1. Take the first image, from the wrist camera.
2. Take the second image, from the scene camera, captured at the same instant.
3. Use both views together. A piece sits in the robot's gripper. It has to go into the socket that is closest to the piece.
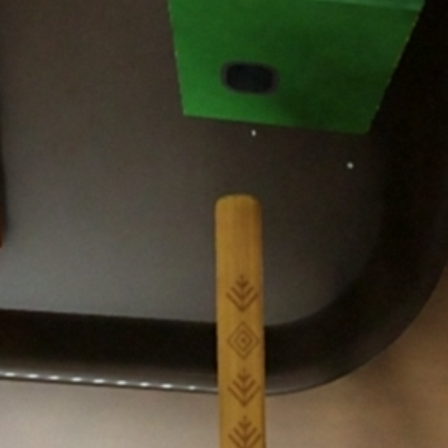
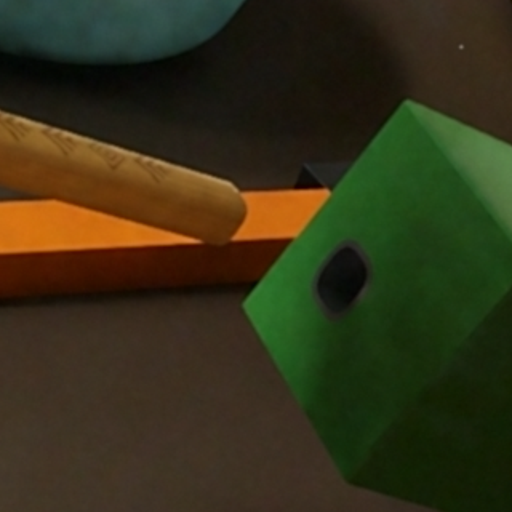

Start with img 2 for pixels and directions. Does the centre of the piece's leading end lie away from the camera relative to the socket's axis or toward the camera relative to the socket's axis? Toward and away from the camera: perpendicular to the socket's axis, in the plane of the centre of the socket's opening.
Toward
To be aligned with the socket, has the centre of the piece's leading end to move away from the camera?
Yes
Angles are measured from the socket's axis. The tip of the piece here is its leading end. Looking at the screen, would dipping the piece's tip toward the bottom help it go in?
Yes
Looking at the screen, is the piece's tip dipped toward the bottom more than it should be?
No
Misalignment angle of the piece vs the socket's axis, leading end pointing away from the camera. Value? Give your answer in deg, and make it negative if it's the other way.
6
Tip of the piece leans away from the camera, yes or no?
Yes
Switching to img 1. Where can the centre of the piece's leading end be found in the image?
[238, 200]
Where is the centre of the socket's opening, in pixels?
[249, 78]
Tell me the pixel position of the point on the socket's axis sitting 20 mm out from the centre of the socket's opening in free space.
[237, 198]
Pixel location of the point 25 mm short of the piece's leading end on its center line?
[241, 361]
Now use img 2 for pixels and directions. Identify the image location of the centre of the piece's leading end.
[228, 215]
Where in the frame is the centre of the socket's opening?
[341, 280]
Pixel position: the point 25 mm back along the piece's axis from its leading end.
[71, 169]
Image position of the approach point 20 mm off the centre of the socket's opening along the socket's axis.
[222, 235]
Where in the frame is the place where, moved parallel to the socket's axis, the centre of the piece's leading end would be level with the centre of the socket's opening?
[356, 264]
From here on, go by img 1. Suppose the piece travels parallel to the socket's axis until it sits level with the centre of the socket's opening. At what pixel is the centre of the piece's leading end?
[252, 69]
